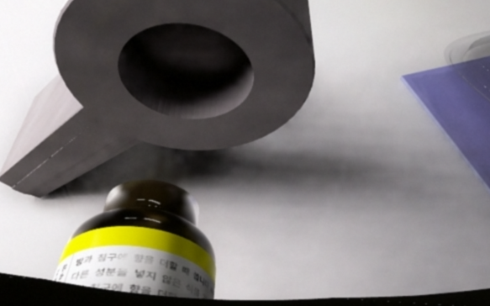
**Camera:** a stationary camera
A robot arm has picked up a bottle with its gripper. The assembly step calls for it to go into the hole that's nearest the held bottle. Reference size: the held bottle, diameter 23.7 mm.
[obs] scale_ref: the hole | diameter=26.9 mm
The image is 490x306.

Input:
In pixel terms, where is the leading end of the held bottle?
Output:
(153, 207)
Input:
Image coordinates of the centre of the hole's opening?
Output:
(186, 76)
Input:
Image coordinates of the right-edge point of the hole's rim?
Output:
(252, 87)
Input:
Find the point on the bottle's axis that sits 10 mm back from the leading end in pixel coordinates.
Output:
(141, 261)
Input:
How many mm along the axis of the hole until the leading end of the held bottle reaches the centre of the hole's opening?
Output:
25 mm
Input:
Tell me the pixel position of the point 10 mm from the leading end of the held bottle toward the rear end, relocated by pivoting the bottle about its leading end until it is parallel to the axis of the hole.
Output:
(143, 264)
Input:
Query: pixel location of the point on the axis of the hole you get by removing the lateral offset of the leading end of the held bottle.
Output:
(168, 184)
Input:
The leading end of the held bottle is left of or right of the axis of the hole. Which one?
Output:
Left
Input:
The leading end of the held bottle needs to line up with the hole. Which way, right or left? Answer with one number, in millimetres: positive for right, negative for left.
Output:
2
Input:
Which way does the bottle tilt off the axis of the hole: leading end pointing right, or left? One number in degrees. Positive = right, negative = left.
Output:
1
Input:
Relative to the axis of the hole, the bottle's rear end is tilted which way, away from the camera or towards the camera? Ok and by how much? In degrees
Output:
Towards, 5 degrees
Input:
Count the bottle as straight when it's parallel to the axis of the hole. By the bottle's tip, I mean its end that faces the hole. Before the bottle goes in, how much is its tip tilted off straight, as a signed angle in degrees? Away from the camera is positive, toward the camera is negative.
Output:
+5°
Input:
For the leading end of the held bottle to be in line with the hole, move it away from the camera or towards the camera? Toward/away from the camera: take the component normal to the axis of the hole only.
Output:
Towards
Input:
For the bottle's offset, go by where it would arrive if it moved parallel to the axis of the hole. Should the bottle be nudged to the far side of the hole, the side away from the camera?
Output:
No
